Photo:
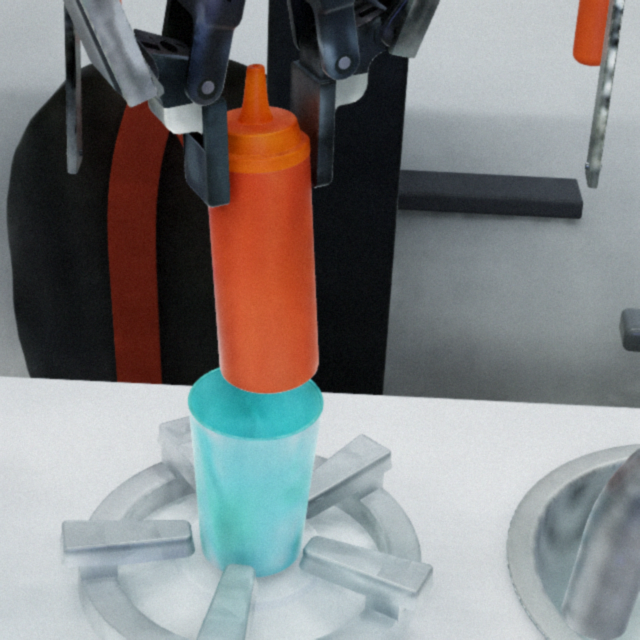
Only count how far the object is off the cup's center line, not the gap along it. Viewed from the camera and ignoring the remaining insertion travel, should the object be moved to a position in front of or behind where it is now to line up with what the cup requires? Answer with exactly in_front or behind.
in_front
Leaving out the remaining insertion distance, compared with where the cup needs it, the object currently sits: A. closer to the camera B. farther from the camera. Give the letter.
B
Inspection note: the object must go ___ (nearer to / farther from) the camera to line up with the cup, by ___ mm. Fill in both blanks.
Nearer to, 2.8 mm
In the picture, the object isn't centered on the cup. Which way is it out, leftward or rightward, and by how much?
Rightward, 4.4 mm
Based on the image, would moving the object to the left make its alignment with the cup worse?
No
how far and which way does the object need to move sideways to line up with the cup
4.4 mm left
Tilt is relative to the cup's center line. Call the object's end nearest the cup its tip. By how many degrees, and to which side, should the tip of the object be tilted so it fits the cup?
5° to the left
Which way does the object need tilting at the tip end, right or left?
Left
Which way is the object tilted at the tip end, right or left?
Right
